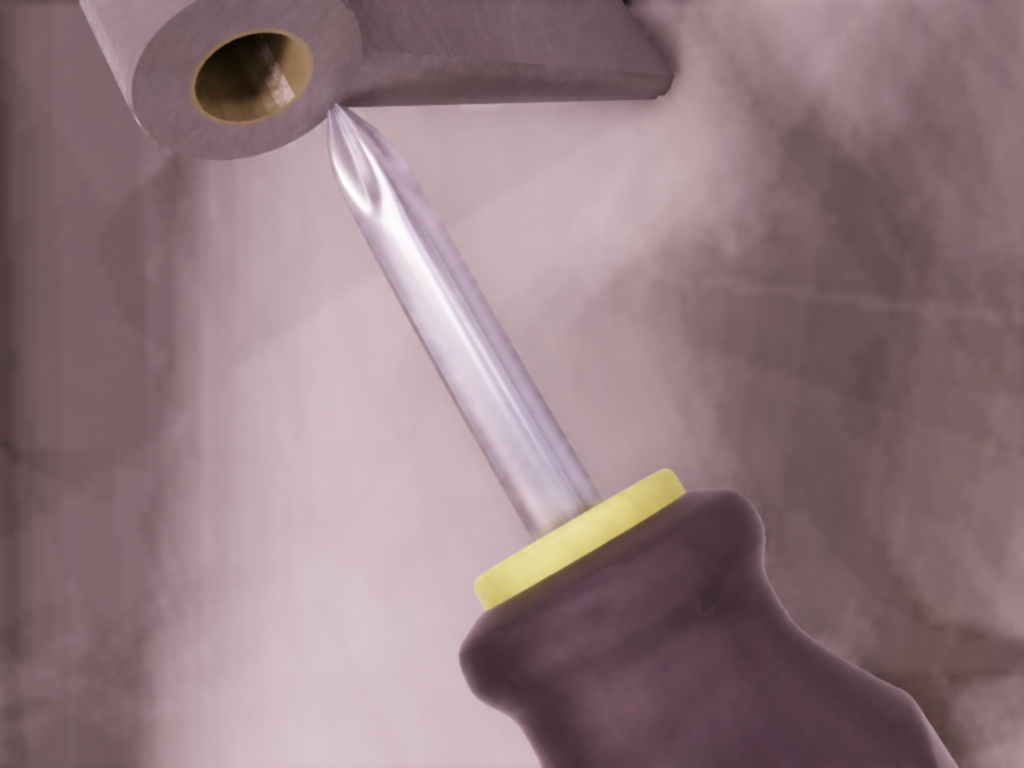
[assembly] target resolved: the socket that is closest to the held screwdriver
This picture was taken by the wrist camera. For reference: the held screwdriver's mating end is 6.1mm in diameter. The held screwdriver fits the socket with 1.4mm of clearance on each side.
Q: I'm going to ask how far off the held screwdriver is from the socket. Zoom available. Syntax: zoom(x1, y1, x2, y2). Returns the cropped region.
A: zoom(120, 0, 560, 440)
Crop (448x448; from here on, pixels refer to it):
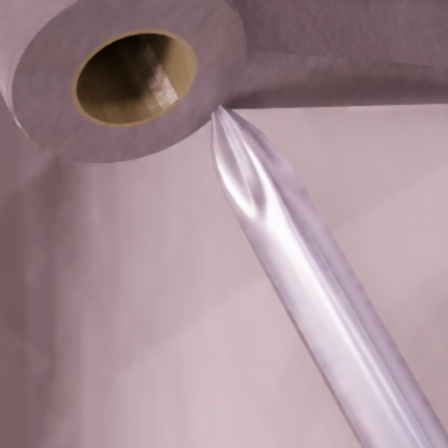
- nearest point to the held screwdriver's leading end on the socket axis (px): x=140, y=88
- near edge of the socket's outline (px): x=112, y=41
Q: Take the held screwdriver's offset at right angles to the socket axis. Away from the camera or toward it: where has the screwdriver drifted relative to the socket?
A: Away from it
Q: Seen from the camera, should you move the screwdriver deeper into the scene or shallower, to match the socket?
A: Shallower
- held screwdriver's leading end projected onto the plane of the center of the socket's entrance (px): x=215, y=103
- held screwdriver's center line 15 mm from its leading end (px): x=304, y=263
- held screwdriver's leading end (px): x=220, y=111
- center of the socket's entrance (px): x=136, y=80
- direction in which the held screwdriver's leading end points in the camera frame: [-0.48, -0.85, 0.19]
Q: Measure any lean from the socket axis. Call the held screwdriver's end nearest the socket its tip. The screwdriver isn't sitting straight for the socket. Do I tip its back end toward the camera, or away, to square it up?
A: Toward
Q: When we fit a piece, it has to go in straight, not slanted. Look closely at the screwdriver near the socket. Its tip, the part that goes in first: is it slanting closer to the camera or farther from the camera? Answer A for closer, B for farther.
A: A
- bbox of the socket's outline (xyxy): [76, 33, 191, 123]
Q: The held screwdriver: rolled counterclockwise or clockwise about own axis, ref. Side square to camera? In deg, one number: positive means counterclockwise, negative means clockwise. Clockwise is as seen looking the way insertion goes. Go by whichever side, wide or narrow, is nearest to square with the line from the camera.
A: 27
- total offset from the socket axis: 8.0 mm
